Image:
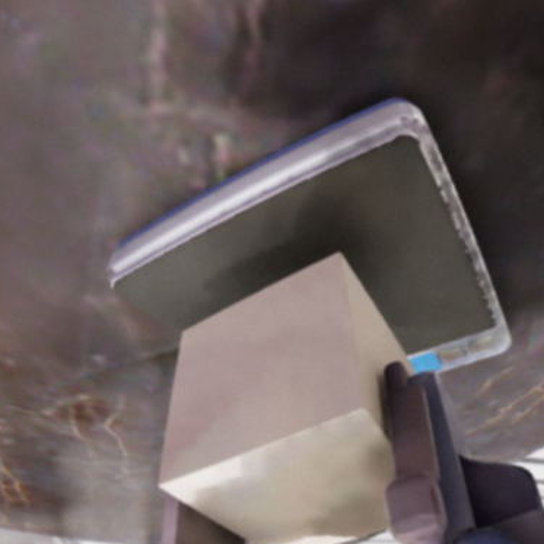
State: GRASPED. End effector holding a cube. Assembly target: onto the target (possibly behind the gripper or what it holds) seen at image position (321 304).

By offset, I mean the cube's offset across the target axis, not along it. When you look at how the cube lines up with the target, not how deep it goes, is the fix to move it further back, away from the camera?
Yes

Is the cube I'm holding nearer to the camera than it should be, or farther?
It's nearer than it should be.

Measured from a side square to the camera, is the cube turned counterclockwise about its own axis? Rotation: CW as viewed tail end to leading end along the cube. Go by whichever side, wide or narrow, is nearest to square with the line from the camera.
Yes

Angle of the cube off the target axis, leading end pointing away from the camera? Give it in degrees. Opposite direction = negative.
12

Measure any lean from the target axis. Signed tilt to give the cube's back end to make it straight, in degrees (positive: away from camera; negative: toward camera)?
+12°

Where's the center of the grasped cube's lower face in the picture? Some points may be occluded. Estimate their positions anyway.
[303, 349]

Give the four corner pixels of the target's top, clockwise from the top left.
[104, 285], [416, 129], [500, 328], [270, 402]

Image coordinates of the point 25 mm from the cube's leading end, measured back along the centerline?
[307, 417]

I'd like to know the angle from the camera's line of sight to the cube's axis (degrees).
45 degrees

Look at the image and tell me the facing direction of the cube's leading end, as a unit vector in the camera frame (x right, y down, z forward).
[-0.05, -0.75, 0.66]

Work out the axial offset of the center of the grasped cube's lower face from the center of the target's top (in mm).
20.5 mm

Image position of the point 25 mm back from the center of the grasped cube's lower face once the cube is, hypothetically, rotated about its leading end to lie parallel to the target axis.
[308, 427]

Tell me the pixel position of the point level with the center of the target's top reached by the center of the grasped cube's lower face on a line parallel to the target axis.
[300, 294]
